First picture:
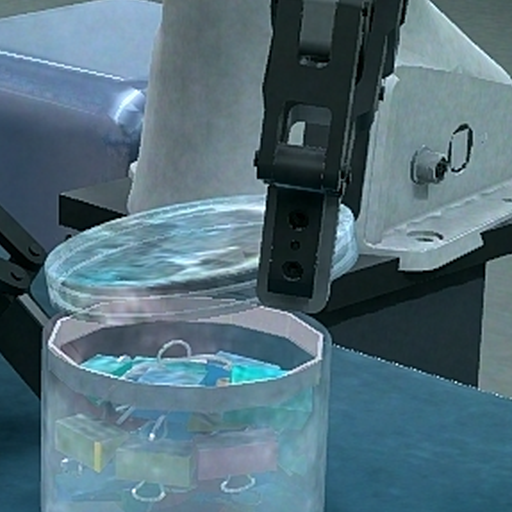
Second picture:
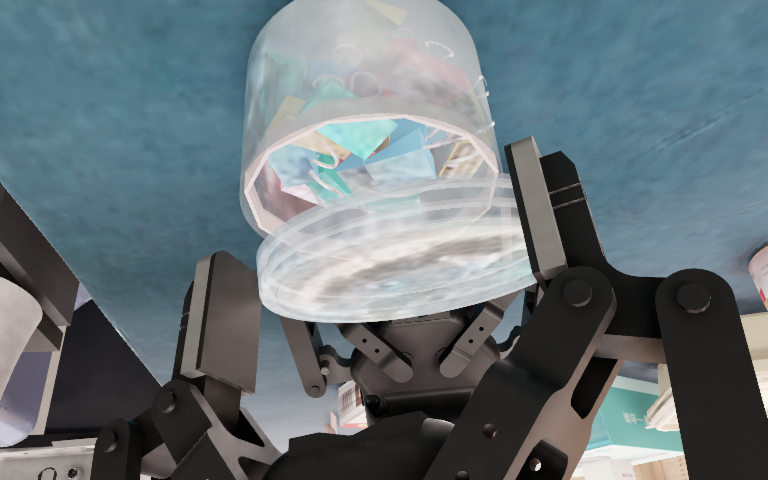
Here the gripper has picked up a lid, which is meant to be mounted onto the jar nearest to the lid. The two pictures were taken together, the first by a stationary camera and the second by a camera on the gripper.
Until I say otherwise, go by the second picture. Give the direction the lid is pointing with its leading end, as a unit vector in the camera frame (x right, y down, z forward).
[-0.15, -0.93, 0.34]
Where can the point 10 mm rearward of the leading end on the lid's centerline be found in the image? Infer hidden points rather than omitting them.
(419, 274)
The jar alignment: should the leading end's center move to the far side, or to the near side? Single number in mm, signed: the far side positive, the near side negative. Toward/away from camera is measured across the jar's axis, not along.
14
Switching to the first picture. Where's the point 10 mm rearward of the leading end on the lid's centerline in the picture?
(199, 244)
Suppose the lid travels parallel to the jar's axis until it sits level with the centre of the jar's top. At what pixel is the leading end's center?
(201, 358)
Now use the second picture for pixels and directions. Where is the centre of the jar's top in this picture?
(373, 200)
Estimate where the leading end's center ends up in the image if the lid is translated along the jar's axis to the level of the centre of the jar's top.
(405, 174)
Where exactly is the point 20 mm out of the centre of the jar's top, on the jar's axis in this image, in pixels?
(376, 247)
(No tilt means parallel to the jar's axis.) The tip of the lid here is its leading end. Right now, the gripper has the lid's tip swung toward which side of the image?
Left
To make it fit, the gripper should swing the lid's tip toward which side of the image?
Right
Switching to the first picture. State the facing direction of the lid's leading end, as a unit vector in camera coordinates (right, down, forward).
[0.15, 0.95, 0.28]
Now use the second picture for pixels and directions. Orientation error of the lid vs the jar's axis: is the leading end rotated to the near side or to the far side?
Near side
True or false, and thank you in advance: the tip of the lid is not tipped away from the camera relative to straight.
True
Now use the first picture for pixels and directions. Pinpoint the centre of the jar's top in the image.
(187, 339)
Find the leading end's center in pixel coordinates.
(204, 274)
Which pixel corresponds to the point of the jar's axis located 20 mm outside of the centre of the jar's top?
(188, 282)
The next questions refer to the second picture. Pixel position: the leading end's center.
(414, 246)
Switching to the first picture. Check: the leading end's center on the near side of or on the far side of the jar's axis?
Near side
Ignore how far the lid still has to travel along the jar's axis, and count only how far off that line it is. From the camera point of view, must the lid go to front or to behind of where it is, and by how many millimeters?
To behind, 18 mm
